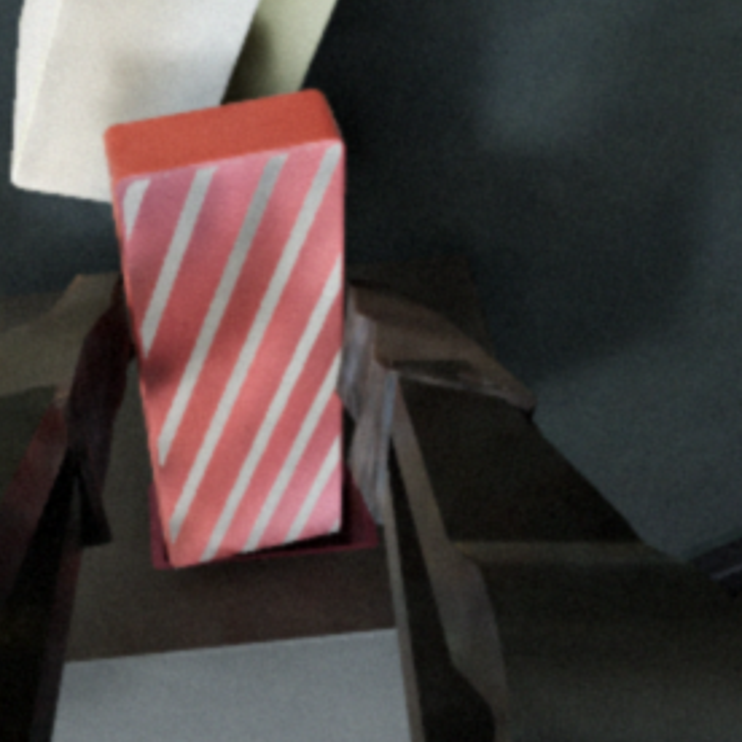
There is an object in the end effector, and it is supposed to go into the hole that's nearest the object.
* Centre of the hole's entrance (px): [261, 513]
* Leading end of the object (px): [250, 524]
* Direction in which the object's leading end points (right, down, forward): [0.03, 0.72, 0.70]
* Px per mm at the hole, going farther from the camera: 5.8
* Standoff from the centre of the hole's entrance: 2.1 mm
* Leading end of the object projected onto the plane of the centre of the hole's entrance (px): [251, 532]
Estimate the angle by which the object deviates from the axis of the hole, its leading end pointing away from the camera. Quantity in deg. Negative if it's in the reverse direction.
+1
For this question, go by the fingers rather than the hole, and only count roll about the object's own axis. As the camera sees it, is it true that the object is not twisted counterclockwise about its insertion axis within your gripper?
No
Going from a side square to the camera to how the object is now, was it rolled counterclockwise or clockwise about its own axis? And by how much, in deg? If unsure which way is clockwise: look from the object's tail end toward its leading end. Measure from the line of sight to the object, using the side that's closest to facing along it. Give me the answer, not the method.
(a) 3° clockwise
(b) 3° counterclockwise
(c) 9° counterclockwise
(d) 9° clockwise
c
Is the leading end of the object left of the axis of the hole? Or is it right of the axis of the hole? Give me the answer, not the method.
Left
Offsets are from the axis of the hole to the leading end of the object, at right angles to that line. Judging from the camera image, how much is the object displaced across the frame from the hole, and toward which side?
1.7 mm toward the left
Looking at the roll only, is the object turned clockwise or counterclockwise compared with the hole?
Counterclockwise
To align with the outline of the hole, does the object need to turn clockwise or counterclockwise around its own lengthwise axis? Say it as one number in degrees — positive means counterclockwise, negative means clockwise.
-8
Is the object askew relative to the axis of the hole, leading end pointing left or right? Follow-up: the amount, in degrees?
0°
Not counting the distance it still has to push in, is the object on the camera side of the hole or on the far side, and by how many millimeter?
On the camera side, 3.1 mm.
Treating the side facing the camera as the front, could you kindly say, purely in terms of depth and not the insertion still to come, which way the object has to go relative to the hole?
Toward the back
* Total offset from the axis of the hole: 3.5 mm
